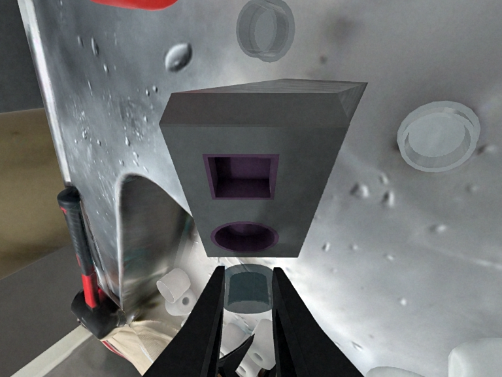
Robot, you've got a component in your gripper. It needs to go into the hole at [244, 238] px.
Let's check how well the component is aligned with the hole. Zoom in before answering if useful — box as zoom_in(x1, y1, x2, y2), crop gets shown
zoom_in(170, 190, 320, 340)
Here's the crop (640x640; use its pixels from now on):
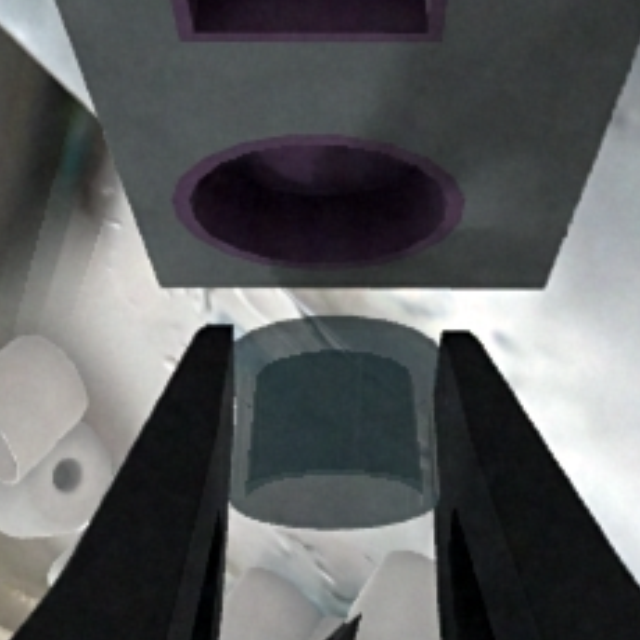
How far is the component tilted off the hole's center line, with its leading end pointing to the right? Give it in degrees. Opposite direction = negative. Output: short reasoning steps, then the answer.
Leading end at (334, 361)
10 mm back along its center line: (334, 467)
If it were straight, that would be at (333, 469)
The difference has a component of 1.2 px to the right
At about 10.61 px/mm, that's 1.2 / 10.61 = 0.1 mm
Its back end leans asin(0.1 / 10) = 1° that way, so its leading end points to the left
=> -1
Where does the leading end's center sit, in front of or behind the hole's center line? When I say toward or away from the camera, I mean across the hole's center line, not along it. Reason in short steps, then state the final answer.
Leading end at (334, 361), hole at (318, 209)
Gap along the axis ≈ 8.7 mm
Pushed straight in, it lands at (335, 278)
Its miss has a component of 67.9 px away from the viewer
Scale that way ≈ 4.33 px/mm
Offset = 67.9 / 4.33 = 15.7 mm
=> Behind
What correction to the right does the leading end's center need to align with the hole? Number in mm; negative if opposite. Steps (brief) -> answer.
Leading end at (334, 361), hole at (318, 209)
Gap along the axis ≈ 8.7 mm
Pushed straight in, it lands at (335, 278)
Its miss has a component of 17.8 px to the right
Scale that way ≈ 9.99 px/mm
Offset = 17.8 / 9.99 = 1.8 mm
=> -1.8
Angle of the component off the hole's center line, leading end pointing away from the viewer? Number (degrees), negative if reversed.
3
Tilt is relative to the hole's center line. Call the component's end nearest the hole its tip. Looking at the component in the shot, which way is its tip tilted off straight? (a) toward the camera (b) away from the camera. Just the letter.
b
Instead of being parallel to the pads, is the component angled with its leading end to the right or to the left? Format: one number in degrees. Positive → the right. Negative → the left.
0
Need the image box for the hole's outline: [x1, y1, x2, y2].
[189, 144, 446, 263]
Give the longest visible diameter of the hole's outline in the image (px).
258 px
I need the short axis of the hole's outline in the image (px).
119 px
